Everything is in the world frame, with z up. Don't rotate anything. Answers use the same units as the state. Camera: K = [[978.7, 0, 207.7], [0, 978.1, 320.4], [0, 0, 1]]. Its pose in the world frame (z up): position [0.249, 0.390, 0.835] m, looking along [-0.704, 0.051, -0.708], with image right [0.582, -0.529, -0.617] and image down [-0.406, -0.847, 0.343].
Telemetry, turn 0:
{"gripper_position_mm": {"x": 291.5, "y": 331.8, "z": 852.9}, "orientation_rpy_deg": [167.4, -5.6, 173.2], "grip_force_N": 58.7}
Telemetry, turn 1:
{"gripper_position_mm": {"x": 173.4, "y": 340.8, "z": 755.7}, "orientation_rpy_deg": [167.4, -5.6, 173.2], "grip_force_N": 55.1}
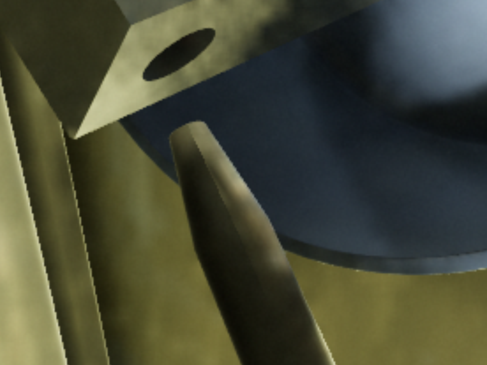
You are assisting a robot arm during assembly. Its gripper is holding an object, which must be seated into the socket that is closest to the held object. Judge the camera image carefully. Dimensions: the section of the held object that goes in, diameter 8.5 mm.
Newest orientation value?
[167.4, -5.6, 173.2]
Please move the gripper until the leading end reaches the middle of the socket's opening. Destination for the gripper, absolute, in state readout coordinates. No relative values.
{"x": 175.4, "y": 348.0, "z": 752.6}
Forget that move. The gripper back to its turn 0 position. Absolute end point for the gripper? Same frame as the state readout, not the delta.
{"x": 291.5, "y": 331.8, "z": 852.9}
